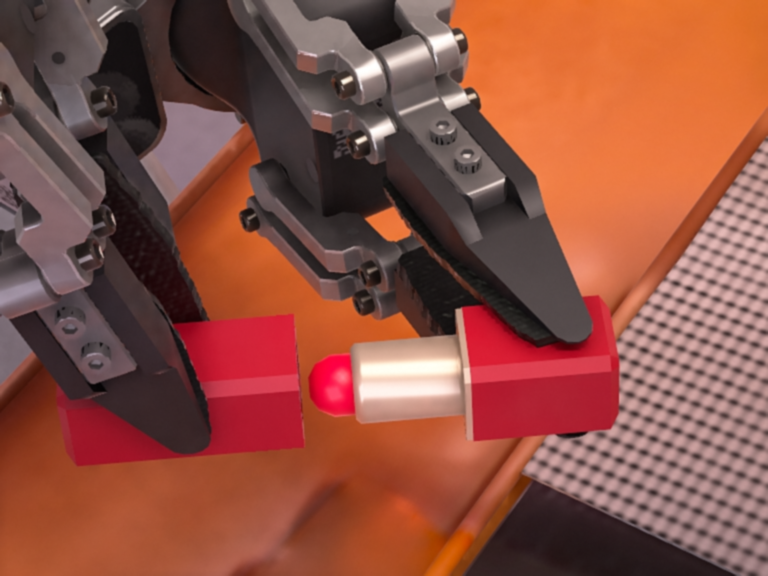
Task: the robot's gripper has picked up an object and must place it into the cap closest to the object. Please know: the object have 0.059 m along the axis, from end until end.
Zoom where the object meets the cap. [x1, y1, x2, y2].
[190, 210, 530, 550]
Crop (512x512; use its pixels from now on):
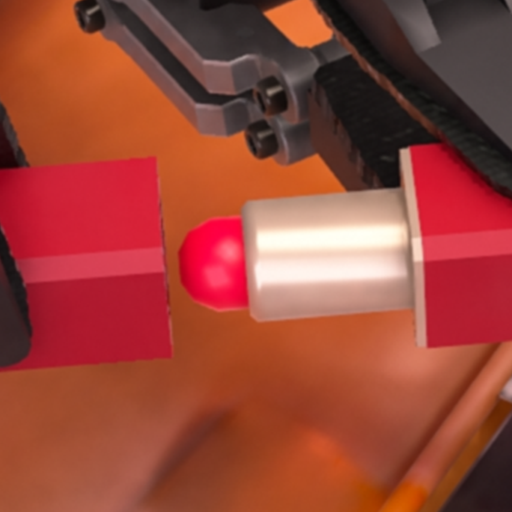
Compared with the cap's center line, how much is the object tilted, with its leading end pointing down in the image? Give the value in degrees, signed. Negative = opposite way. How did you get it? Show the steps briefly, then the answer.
Leading end at (179,267)
30 mm back along its center line: (412,247)
If it were straight, that would be at (412,248)
The difference has a component of 1.0 px up in the image
At about 7.78 px/mm, that's 1.0 / 7.78 = 0.1 mm
Its rear end leans asin(0.1 / 30) = 0° that way
Answer: 0
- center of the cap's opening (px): (164,256)
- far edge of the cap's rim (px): (165,256)
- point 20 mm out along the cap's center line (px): (318,244)
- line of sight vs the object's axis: 89°
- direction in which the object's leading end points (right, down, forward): [-1.00, 0.09, -0.02]
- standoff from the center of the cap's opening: 1.9 mm
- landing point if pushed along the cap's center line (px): (164,268)
